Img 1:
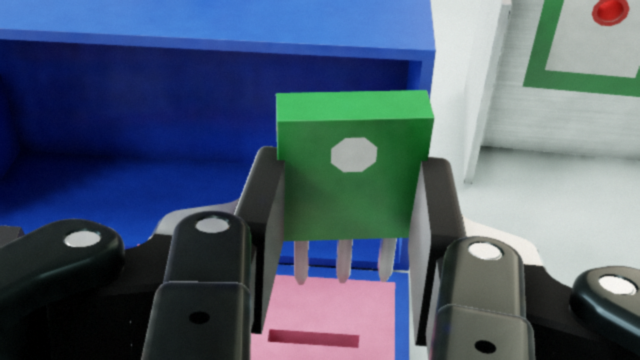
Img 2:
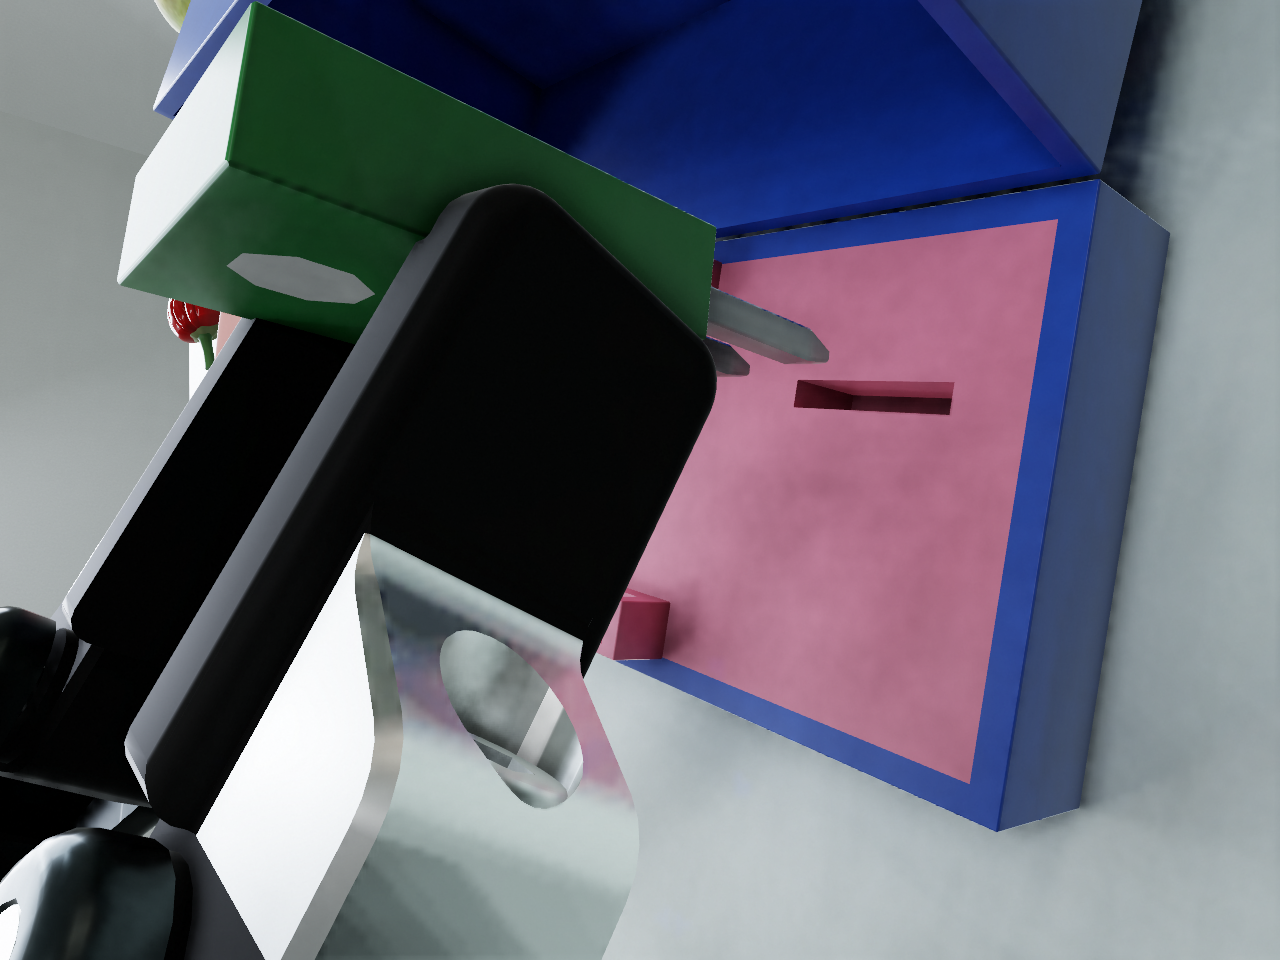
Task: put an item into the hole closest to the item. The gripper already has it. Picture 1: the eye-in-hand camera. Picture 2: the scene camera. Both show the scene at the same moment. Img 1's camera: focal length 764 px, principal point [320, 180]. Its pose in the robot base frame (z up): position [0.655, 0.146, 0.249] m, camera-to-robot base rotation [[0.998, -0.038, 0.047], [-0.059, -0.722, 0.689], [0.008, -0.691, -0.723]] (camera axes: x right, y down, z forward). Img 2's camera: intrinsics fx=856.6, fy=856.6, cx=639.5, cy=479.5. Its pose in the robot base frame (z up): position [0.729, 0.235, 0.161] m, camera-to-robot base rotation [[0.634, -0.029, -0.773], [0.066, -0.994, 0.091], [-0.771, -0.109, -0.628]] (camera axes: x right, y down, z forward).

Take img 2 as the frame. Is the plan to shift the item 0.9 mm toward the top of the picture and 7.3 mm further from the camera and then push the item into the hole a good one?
No. Tilt the item's tail end 3 deg toward the bottom of the picture, pivoting on its leading end. Turn it 8 deg clockwise, as seen from its tail end. Then make that move, and push it straight in.
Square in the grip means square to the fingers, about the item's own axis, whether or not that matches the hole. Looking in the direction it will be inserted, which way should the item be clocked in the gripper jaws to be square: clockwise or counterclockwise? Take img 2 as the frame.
Clockwise
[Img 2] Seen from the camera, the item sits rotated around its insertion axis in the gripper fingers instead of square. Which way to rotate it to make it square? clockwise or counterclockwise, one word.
clockwise
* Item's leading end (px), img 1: [342, 282]
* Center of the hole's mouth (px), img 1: [313, 338]
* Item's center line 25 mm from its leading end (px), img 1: [347, 209]
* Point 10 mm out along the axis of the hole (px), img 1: [313, 317]
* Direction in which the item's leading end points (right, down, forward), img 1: [-0.02, 0.72, 0.69]
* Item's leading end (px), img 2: [746, 370]
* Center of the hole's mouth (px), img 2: [867, 395]
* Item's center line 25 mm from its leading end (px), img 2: [547, 301]
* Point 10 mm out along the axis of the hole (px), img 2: [818, 382]
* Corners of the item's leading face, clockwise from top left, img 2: [675, 374], [832, 346], [831, 365], [674, 390]
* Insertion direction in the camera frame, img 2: [0.77, 0.11, 0.63]
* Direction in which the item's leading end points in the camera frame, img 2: [0.76, 0.16, 0.64]
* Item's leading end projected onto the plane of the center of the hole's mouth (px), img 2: [910, 415]
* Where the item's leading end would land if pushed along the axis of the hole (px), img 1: [339, 347]
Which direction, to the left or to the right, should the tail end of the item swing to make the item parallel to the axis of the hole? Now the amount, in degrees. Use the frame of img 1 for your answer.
1 deg left
